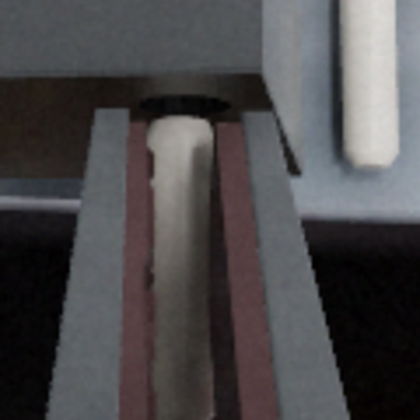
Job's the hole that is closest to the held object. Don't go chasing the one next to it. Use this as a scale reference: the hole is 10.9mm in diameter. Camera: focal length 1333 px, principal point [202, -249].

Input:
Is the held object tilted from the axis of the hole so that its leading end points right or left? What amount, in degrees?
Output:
Left, 0.5°
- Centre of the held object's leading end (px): [180, 118]
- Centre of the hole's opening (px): [184, 105]
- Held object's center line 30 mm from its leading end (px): [176, 405]
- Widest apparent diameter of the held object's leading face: 66 px
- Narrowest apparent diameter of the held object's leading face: 15 px
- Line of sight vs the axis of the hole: 77.9°
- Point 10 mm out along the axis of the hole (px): [182, 193]
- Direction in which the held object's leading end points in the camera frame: [0.01, -0.89, 0.46]
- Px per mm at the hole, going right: 8.4
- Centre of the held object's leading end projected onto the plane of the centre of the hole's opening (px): [180, 101]
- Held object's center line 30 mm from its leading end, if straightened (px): [173, 405]
